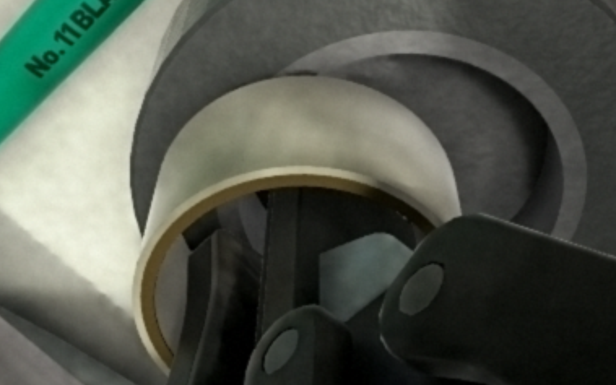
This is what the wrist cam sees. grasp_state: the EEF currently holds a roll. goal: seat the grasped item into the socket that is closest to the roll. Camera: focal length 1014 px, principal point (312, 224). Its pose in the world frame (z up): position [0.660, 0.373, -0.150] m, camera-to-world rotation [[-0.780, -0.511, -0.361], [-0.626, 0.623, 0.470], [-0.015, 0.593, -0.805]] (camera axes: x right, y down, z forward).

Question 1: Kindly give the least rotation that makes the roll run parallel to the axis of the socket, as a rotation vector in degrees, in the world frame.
[-1, 0, 0]

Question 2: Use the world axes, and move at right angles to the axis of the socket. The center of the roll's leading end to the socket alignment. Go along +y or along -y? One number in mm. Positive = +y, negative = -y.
-9

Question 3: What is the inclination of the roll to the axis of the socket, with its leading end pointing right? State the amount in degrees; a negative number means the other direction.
-0.2

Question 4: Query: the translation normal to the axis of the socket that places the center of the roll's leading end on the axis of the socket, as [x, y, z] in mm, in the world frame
[-10.5, -9.2, 0.0]

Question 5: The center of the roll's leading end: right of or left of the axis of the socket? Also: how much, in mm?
left, 14 mm

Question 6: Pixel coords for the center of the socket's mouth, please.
(399, 199)

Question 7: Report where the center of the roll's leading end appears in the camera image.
(306, 210)

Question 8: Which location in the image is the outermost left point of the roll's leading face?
(157, 215)

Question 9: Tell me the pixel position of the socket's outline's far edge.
(399, 320)

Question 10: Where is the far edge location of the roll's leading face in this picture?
(313, 323)

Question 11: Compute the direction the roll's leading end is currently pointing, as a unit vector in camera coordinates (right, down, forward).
[0.01, -0.58, 0.81]

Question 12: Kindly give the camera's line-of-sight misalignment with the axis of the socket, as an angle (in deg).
35.2 degrees

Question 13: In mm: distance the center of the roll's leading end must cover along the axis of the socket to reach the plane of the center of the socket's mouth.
2 mm

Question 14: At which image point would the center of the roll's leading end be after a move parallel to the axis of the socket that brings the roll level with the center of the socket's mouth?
(306, 202)
